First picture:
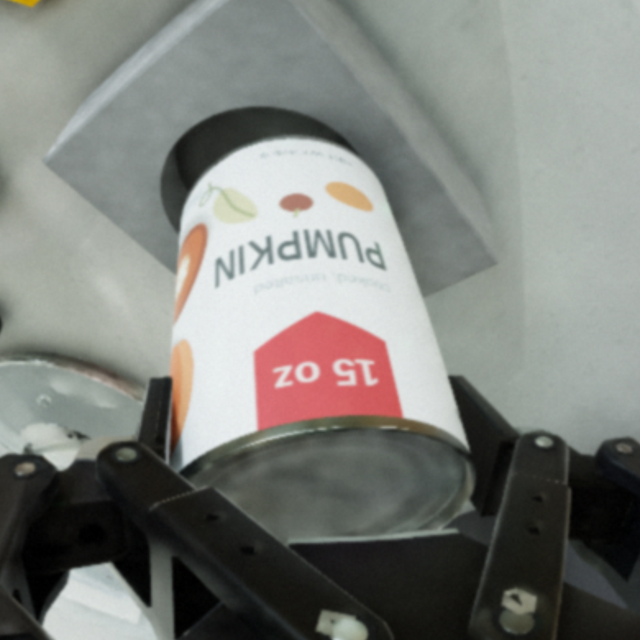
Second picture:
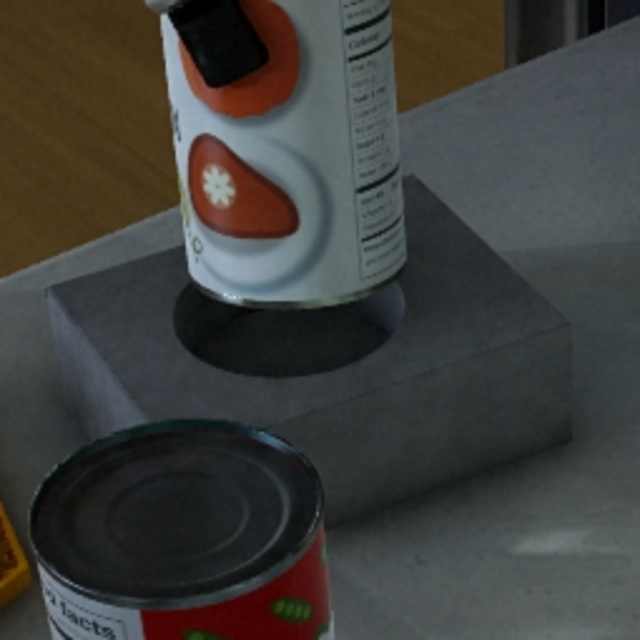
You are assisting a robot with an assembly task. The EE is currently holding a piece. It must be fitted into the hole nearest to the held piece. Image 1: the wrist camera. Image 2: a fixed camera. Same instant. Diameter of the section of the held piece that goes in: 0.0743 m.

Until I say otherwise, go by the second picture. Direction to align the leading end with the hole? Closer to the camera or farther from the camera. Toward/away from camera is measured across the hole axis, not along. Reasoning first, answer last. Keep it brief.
The second picture: leading end at [298, 269], hole at [288, 309]
The first picture: leading end at [284, 224], hole at [264, 200]
Let g be the gap along the axis, d the offset away from the second picture's camera, and s the offset to the right in the second picture
s ≈ 4.6 mm
In the second picture it looks 13.0 mm out along the axis: 0.83 g + 0.56 d = 13.0
In the first picture it looks 8.6 mm across the axis (right is positive): 0.89 d + 0.46 s = 8.6
Solving: g = 10.7 mm, d = 7.3 mm
Answer: Closer

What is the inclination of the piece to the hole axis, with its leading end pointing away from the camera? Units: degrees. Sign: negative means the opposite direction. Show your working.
If it were straight, the piece would be seen about 57° from end-on
It's seen about 68° from end-on
Its rear end leans 68 - 57 = 11° farther from the camera, so its leading end points closer to the camera
Answer: -11
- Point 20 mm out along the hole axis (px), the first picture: [258, 235]
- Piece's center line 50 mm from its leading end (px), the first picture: [299, 325]
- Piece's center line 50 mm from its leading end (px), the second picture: [286, 127]
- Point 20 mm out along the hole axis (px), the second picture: [283, 258]
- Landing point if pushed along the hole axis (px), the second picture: [300, 295]
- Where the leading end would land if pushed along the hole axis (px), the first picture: [287, 206]

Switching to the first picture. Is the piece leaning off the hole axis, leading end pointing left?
Yes

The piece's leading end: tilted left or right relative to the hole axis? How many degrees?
Left, 10°
